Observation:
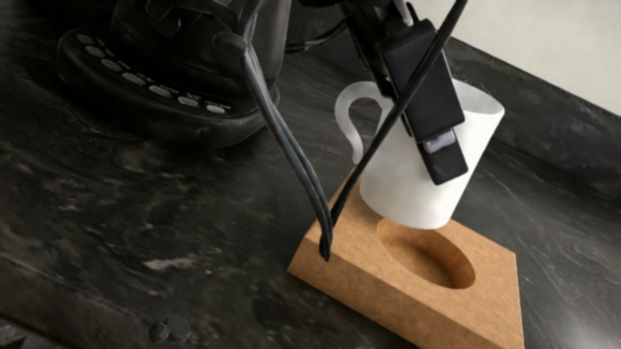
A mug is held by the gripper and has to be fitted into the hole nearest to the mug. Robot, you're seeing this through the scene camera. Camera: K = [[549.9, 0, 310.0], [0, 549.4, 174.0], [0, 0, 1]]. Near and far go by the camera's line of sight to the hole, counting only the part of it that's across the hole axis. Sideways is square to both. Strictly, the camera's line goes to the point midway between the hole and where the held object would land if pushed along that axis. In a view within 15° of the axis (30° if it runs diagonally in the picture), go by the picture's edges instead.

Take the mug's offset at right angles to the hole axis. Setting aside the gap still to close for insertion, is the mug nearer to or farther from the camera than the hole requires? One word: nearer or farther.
farther

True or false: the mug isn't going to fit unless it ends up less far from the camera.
True
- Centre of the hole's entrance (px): [426, 250]
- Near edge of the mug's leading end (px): [391, 222]
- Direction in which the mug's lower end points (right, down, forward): [-0.25, 0.86, 0.44]
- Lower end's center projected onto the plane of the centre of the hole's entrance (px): [396, 215]
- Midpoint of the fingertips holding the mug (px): [434, 157]
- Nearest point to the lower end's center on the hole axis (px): [434, 238]

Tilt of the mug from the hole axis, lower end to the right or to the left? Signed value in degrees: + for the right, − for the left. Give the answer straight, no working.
8

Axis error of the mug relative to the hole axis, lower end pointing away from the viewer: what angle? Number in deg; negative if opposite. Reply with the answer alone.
4

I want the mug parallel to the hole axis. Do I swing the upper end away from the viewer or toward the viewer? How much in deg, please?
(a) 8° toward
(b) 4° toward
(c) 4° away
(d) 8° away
c
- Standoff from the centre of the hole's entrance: 10.5 mm
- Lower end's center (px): [403, 203]
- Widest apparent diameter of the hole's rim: 113 px
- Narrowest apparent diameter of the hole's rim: 47 px
